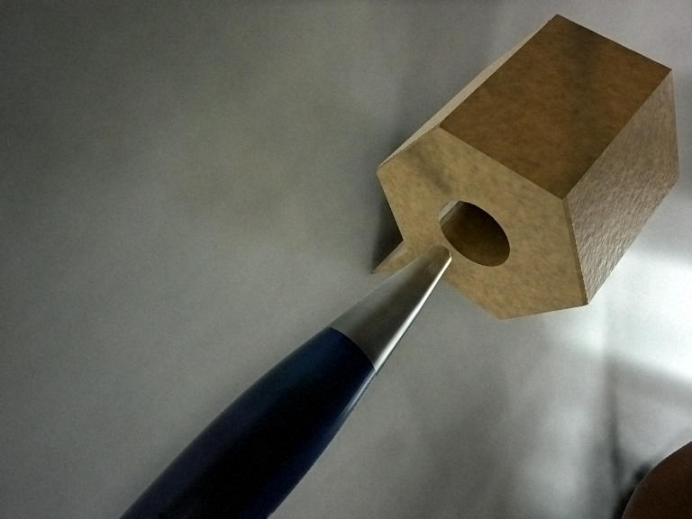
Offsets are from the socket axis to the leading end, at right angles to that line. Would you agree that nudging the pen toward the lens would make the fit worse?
Yes

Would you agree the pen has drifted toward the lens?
Yes

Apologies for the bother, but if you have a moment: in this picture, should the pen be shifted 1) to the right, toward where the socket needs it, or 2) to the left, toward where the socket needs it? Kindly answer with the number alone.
1

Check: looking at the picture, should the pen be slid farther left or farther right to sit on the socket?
Farther right

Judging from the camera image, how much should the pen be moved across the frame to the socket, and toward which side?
1.2 mm toward the right
